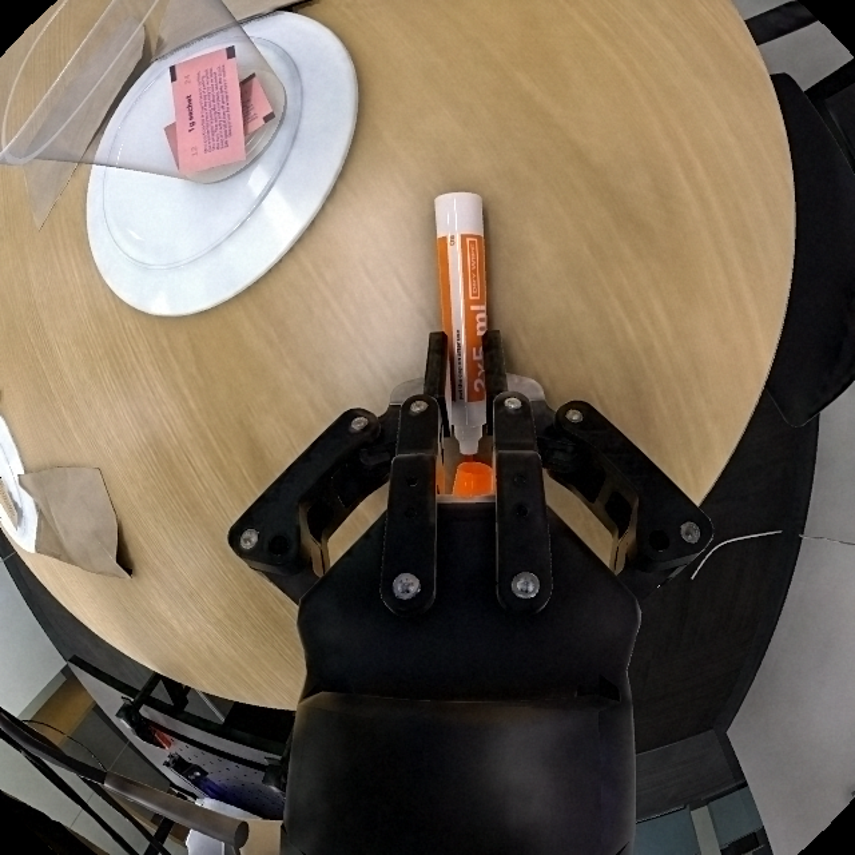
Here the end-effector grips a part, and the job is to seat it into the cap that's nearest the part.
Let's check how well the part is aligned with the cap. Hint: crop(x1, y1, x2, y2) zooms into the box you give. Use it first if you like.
crop(410, 360, 550, 500)
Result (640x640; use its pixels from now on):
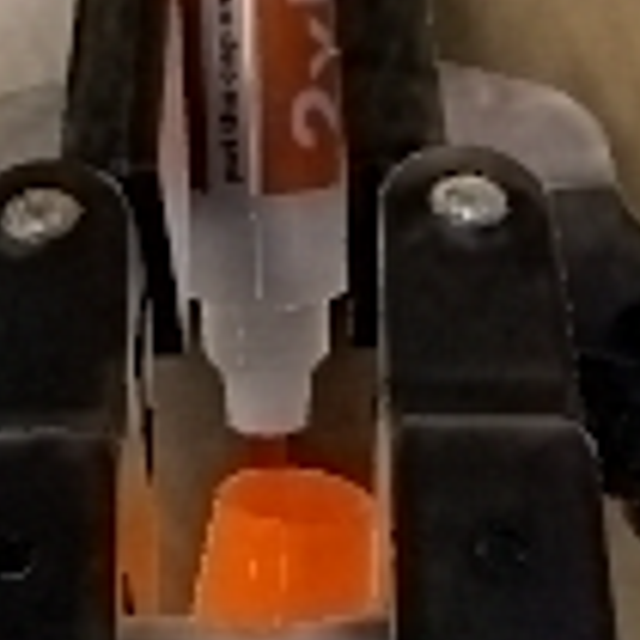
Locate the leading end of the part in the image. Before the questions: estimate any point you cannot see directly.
(268, 477)
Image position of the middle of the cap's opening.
(296, 496)
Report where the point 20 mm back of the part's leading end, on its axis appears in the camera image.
(264, 273)
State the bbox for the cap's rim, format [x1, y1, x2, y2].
[230, 470, 364, 523]
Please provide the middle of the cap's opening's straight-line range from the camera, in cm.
16.9 cm
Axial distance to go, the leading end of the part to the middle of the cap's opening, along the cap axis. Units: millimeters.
1.7 mm
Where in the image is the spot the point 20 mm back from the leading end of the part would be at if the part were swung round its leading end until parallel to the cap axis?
(288, 274)
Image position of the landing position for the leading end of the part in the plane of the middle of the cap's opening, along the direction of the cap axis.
(267, 493)
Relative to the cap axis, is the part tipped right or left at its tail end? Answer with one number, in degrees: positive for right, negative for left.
-6
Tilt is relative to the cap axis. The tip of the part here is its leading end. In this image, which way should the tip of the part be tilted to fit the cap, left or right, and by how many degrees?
Left, 6 degrees
